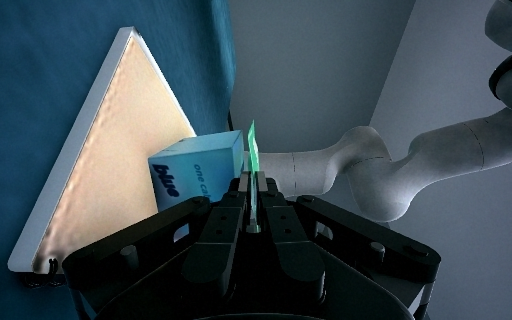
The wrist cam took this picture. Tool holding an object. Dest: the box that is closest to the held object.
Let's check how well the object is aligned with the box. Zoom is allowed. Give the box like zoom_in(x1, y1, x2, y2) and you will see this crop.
zoom_in(140, 90, 330, 280)
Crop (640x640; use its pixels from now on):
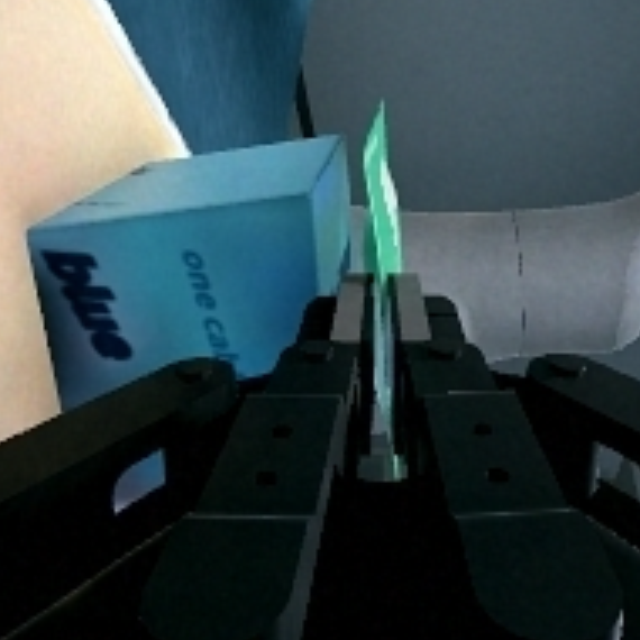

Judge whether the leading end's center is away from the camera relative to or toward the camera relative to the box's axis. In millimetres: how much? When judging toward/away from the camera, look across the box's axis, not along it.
Can't tell exactly from this view: somewhere between 26.0 mm toward and 4.0 mm away. I'd look again from closer, or from another side.
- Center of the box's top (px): (343, 287)
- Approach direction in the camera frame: [-1.00, 0.05, 0.06]
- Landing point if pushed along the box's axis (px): (343, 289)
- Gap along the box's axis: 6.8 mm

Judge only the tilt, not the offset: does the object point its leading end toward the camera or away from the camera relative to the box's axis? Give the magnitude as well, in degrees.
Toward, 1°
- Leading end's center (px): (367, 288)
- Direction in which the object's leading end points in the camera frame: [-1.00, 0.06, 0.05]
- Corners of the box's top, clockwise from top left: (345, 132), (364, 351), (340, 487), (309, 186)
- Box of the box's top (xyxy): [309, 132, 364, 487]
